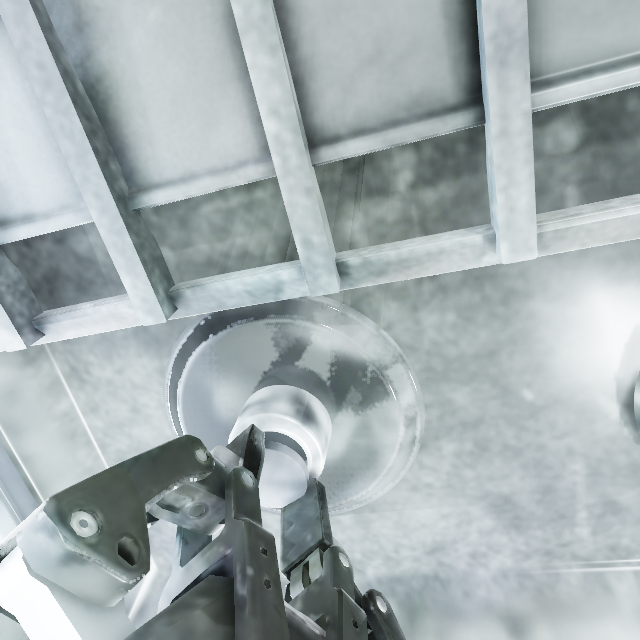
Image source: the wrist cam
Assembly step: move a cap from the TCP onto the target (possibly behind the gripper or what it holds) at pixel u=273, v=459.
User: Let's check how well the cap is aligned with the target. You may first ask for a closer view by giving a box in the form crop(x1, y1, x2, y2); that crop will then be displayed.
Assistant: crop(230, 390, 370, 530)
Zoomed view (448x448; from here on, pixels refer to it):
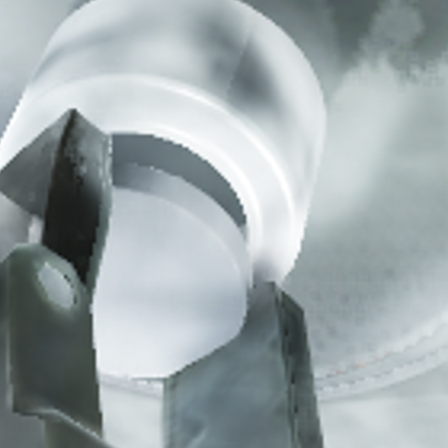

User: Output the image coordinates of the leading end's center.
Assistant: [130, 255]

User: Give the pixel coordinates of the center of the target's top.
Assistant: [138, 222]

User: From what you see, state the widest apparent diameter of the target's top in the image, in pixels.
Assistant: 235 px

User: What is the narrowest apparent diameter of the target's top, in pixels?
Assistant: 180 px

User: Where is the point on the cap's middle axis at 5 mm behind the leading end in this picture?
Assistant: [121, 283]

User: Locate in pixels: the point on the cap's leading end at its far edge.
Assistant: [100, 337]

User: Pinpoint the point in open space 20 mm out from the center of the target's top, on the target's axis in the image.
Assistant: [98, 330]

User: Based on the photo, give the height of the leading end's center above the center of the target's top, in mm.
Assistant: 2 mm

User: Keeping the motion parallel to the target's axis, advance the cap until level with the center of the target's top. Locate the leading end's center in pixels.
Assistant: [134, 244]

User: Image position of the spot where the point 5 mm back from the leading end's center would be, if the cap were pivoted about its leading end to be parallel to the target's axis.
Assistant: [121, 281]

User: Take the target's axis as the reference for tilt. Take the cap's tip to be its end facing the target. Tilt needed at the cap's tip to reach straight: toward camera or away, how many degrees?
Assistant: Away, 3°

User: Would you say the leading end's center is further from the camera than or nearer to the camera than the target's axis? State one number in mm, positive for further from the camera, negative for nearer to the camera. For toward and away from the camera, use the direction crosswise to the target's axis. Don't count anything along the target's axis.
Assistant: 4

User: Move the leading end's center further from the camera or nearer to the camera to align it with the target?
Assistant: Nearer
